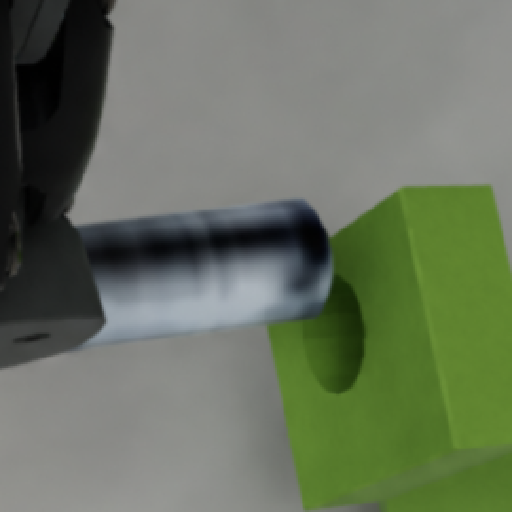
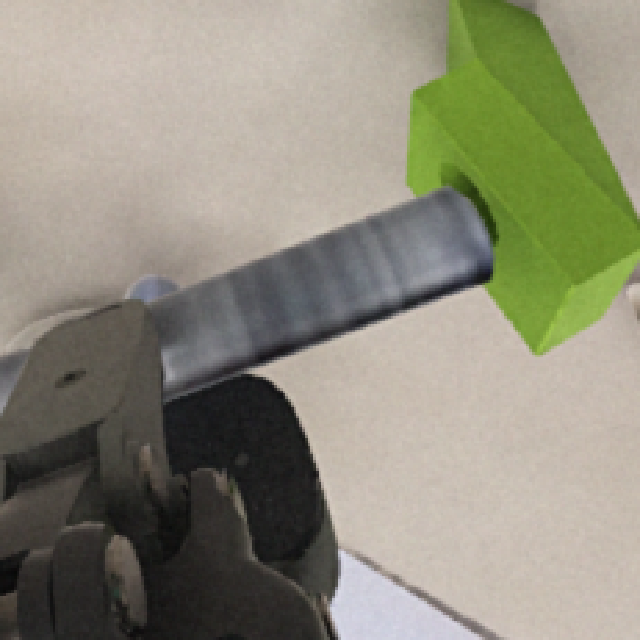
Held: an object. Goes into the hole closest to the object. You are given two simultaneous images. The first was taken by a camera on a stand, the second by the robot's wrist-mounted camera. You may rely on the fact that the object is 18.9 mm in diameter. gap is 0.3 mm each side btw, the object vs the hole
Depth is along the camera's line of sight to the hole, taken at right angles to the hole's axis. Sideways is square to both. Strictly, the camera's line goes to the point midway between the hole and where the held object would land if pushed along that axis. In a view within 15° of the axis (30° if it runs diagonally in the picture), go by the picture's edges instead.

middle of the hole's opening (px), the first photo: (332, 333)
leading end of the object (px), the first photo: (316, 257)
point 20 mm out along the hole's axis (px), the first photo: (222, 341)
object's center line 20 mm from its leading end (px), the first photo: (195, 272)
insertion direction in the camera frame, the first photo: [0.86, -0.08, 0.50]
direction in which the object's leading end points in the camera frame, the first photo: [0.92, -0.14, 0.37]
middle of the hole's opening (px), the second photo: (467, 203)
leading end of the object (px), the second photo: (476, 228)
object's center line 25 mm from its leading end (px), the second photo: (355, 274)
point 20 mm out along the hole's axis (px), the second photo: (386, 248)
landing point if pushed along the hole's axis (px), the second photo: (500, 215)
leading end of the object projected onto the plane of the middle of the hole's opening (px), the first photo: (346, 255)

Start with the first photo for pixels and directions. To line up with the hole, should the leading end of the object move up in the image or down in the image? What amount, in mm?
12.3 mm down

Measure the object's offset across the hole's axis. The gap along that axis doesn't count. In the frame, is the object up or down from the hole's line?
It's up from the line in the frame.

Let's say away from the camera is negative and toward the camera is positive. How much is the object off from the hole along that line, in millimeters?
+5.7 mm

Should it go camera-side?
No.

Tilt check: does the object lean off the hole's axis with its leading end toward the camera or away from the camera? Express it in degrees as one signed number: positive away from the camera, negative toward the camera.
-8

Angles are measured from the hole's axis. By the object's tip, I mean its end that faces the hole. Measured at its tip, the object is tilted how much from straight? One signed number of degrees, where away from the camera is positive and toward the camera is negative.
-8°

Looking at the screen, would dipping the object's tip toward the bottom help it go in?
Yes

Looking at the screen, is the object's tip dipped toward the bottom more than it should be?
No
